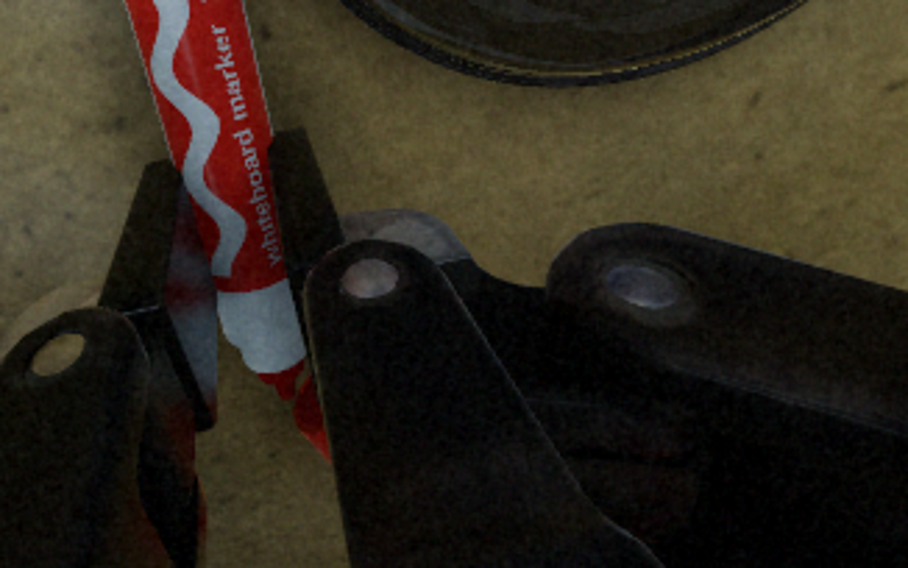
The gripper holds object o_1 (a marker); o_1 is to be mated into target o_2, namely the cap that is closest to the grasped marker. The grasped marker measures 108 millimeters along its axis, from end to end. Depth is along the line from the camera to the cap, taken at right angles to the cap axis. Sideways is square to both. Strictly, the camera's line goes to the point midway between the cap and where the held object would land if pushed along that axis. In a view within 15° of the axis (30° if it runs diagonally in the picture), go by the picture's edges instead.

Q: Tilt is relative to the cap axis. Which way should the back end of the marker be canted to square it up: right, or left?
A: It should be canted left.
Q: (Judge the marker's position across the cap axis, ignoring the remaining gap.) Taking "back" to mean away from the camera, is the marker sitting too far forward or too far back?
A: too far forward
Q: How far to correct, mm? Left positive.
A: -5 mm
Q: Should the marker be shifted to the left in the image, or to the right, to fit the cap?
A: It should be shifted to the right.
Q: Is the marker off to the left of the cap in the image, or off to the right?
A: It's off to the left.
